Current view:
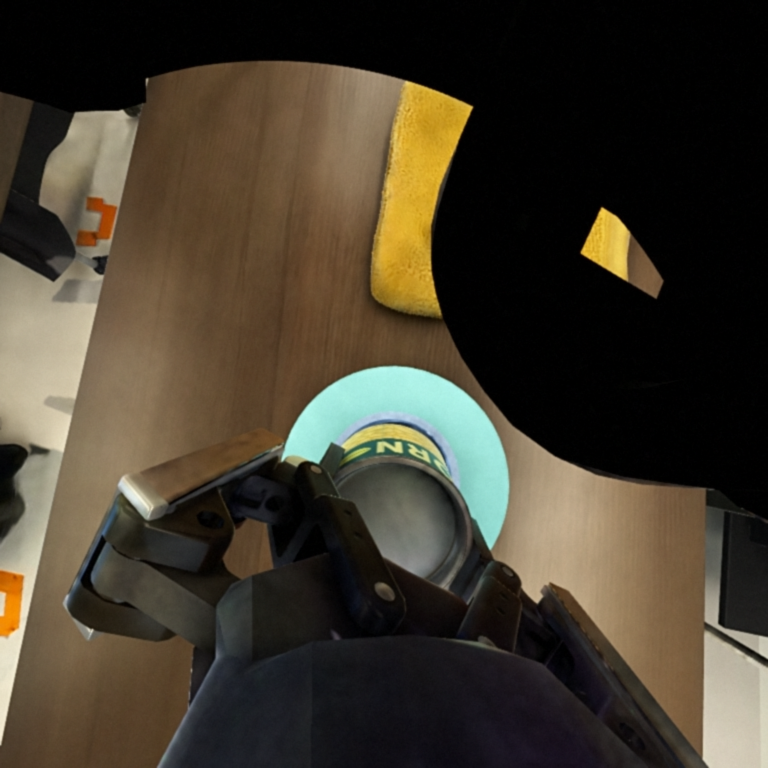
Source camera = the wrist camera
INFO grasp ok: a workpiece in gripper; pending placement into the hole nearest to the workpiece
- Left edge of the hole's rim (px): (331, 478)
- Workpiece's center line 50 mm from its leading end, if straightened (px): (377, 494)
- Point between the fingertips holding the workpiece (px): (393, 493)
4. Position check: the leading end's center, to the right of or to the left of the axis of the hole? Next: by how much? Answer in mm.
Left, 0.5 mm
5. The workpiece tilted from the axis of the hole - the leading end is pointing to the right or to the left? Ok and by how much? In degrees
Left, 5 degrees
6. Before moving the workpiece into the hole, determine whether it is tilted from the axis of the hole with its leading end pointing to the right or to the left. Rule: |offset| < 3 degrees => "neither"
Left
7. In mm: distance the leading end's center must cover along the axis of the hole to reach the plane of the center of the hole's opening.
Can't tell exactly when looking along the axis: about 5 to 29 mm. A side view would settle it.
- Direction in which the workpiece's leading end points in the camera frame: [0.01, -0.14, 0.99]
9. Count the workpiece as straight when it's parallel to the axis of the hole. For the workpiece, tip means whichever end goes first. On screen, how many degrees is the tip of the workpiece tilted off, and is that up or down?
16°, up
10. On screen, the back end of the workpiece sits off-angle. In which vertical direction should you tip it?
Up
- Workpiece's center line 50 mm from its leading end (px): (388, 529)
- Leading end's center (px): (388, 481)
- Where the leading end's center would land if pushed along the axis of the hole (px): (389, 479)
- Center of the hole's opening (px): (390, 479)
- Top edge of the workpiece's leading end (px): (388, 423)
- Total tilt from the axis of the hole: 17 degrees
